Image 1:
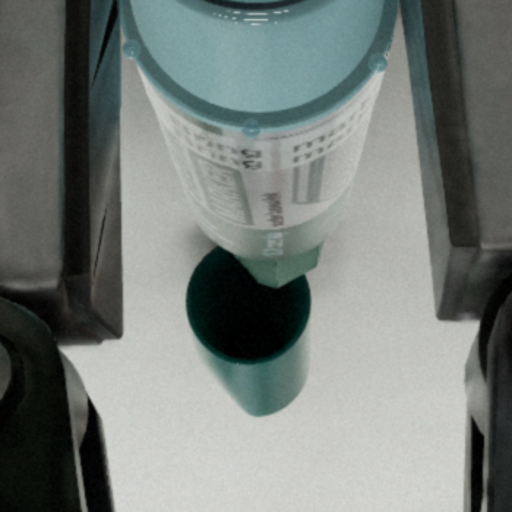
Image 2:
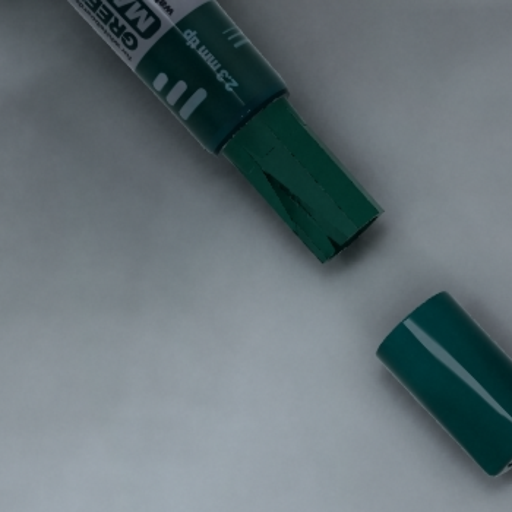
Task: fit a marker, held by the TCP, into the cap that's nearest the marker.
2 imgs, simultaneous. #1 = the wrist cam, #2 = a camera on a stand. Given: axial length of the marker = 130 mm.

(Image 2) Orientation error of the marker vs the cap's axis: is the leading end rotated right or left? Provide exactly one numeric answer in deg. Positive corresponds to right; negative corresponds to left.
-1
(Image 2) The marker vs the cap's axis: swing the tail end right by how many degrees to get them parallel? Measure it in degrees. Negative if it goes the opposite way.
-1
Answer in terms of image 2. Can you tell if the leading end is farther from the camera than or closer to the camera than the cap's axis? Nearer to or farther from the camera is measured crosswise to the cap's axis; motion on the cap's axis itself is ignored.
Farther
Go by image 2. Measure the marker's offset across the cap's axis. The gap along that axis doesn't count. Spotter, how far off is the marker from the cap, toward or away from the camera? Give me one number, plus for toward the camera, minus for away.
-4 mm
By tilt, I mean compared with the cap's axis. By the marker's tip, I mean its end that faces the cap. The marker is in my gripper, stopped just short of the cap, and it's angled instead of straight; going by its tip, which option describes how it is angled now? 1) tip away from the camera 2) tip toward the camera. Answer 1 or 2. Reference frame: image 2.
1
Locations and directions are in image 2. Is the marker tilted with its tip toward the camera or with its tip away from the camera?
It's tilted 9° with its tip away from the camera.
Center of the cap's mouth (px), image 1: [249, 299]
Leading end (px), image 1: [270, 228]
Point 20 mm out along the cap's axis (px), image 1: [244, 252]
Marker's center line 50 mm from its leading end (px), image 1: [265, 135]
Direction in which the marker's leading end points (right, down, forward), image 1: [0.04, 0.39, 0.92]
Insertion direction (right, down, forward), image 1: [0.04, 0.53, 0.85]
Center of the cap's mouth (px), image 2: [411, 323]
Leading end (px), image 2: [353, 237]
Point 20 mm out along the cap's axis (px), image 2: [339, 246]
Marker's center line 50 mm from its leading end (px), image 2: [179, 41]
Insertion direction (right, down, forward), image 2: [0.65, 0.72, -0.25]
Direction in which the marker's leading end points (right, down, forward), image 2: [0.65, 0.75, -0.10]
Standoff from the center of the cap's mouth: 20 mm
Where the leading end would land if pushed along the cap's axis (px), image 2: [426, 315]
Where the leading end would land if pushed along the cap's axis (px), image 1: [272, 277]
